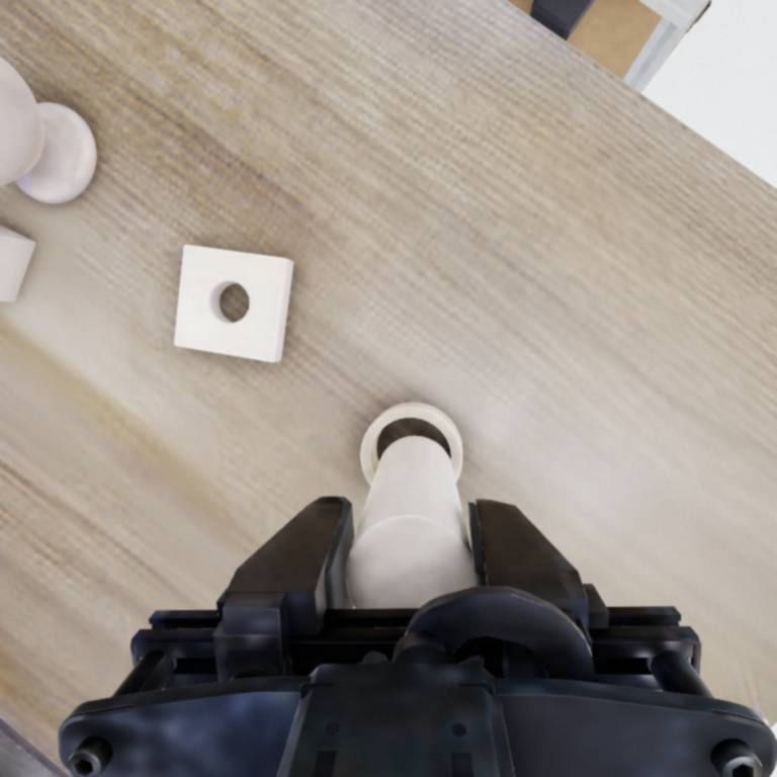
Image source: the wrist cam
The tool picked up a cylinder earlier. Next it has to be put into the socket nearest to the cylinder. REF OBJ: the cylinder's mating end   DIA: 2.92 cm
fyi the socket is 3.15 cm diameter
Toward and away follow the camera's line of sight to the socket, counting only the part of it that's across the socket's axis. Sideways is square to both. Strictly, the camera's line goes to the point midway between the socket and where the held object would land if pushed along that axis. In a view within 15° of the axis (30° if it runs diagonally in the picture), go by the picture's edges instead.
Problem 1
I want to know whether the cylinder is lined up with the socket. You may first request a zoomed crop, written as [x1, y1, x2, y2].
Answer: [290, 370, 530, 610]
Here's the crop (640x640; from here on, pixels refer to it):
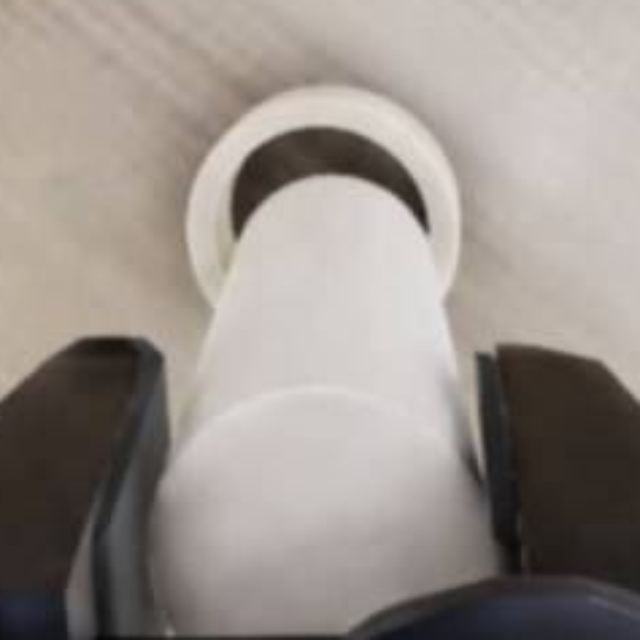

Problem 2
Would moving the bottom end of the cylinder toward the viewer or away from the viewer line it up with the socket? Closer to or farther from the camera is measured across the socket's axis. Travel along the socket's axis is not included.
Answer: toward

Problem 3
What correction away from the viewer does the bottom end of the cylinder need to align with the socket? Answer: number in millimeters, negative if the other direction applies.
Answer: -4

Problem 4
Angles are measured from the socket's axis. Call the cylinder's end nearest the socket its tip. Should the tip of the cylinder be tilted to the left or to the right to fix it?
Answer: The tip should be tilted to the right.

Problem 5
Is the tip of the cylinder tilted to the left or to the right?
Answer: The tip is tilted to the left.

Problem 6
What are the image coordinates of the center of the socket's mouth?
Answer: [320, 234]

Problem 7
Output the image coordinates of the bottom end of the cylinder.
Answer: [333, 272]

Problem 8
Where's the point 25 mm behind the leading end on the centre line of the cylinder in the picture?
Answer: [329, 323]

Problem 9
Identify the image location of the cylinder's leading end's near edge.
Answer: [367, 180]

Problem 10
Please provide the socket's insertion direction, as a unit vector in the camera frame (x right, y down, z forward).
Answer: [0.14, -0.10, 0.98]

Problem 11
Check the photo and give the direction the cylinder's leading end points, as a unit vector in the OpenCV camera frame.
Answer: [0.07, -0.11, 0.99]

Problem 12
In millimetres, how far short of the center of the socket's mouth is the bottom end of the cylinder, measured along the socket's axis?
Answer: Can't tell exactly from nearly end-on: about 0 to 7 mm. A look from the side would help.

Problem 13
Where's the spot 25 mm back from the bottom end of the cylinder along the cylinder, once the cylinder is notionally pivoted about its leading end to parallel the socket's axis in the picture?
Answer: [315, 322]

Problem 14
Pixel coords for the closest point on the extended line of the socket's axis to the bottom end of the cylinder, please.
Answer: [318, 239]

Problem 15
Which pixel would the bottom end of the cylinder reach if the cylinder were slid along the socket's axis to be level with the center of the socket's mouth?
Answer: [335, 266]
